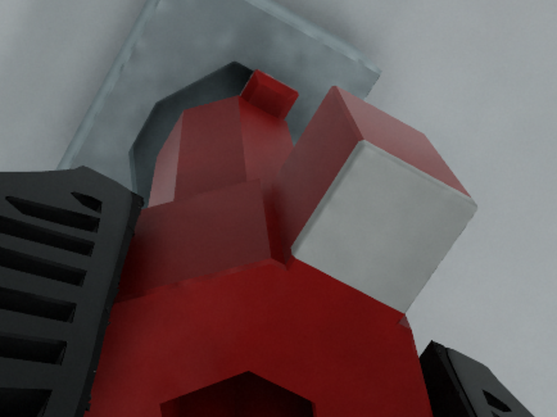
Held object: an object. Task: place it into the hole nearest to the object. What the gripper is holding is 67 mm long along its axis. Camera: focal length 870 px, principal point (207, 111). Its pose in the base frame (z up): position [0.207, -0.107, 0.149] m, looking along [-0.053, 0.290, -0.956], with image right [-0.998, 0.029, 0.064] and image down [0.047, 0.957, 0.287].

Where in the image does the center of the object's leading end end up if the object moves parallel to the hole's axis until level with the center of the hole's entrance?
(226, 148)
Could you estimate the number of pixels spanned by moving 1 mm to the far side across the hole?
5.9
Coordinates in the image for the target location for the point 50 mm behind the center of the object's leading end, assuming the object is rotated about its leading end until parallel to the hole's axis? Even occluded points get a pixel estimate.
(272, 329)
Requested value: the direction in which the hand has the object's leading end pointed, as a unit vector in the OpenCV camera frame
[0.00, -0.29, 0.96]
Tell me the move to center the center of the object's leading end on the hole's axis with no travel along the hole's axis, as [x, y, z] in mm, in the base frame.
[3.2, 1.8, 0.0]
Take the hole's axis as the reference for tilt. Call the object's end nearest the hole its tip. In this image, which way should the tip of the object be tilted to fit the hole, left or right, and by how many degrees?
Left, 4 degrees
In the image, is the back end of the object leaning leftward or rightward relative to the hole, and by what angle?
Leftward, 4°
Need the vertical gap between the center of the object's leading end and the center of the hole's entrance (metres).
0.0043 m
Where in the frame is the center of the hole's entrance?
(206, 159)
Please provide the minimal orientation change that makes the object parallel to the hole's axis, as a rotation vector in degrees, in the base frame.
[0, -4, 0]
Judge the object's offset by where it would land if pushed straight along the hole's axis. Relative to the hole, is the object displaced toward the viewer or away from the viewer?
Toward the viewer
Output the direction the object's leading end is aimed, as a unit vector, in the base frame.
[-0.07, 0.00, -1.00]
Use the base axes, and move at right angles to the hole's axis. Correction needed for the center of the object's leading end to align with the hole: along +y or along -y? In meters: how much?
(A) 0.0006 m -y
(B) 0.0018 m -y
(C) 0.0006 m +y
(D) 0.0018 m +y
D
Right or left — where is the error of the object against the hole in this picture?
Right
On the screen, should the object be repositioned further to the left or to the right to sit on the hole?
It should be repositioned further to the left.
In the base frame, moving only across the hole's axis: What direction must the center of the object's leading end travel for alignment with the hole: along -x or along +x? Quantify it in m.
+x, 0.0032 m
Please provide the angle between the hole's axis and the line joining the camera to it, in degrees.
20°
